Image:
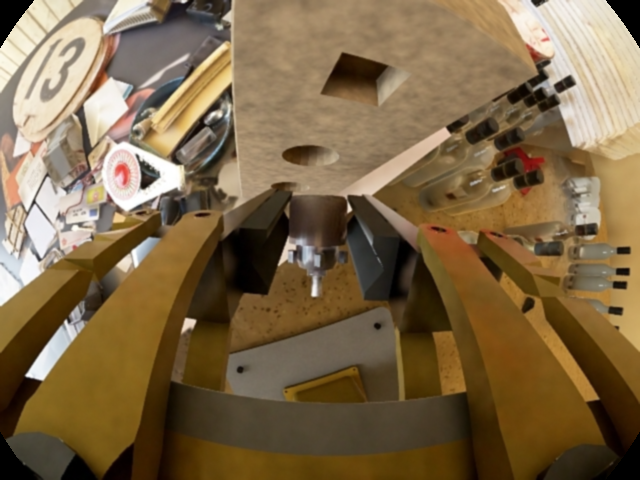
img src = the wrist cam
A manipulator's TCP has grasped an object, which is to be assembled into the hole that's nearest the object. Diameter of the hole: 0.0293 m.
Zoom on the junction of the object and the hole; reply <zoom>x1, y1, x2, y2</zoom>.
<zoom>220, 120, 480, 380</zoom>
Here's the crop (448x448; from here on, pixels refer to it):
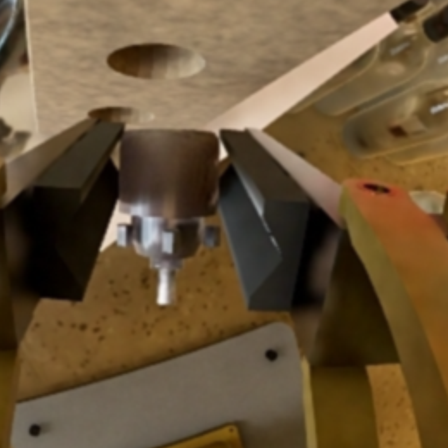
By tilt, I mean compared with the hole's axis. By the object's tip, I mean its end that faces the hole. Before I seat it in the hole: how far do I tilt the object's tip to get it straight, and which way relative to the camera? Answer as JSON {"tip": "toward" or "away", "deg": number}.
{"tip": "away", "deg": 9}
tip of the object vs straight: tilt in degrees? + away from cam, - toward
-9°
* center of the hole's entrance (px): (155, 63)
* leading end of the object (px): (170, 131)
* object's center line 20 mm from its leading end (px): (168, 200)
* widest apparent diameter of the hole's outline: 98 px
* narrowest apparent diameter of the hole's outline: 36 px
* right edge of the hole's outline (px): (205, 65)
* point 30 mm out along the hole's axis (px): (152, 161)
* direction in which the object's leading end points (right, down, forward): [0.02, -0.99, -0.10]
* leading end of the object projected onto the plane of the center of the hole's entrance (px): (172, 63)
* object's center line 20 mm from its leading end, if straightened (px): (168, 201)
